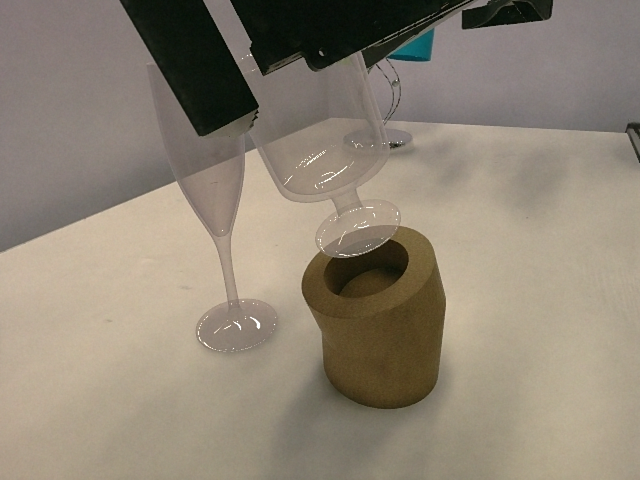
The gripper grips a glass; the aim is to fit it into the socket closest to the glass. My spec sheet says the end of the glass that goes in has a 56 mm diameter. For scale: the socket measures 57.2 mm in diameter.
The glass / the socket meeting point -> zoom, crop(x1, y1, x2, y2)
crop(140, 0, 530, 390)
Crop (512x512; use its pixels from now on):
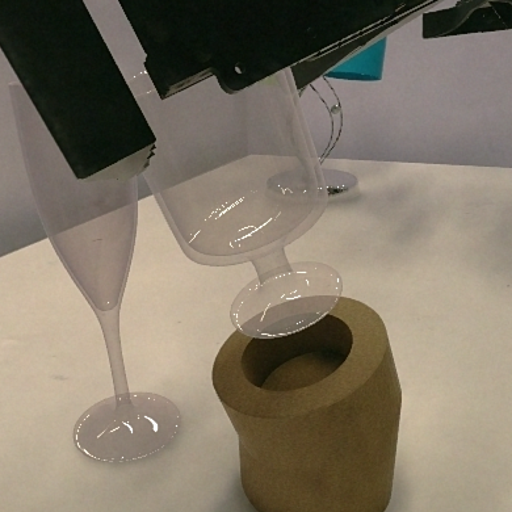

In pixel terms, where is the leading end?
(286,301)

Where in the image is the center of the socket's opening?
(295,349)

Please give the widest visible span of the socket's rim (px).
116 px

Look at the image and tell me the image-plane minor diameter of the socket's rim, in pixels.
72 px

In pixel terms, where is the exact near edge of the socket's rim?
(308,385)

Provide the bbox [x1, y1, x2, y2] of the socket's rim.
[240, 312, 352, 390]

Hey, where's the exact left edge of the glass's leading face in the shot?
(232,322)

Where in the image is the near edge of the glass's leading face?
(298,333)

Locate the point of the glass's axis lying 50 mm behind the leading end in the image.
(250,210)

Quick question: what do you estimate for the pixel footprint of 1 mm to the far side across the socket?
1.2

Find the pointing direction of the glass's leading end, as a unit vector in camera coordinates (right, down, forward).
[0.36, 0.77, 0.53]

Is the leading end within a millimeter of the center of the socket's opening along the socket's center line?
No

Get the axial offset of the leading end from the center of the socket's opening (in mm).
23.8 mm

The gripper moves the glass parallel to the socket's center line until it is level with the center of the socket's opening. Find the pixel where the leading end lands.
(300,338)

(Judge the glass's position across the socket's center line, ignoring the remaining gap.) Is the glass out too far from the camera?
Yes

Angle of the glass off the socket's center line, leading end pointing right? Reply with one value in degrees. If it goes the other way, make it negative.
1

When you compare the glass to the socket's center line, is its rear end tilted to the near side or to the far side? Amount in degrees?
0°
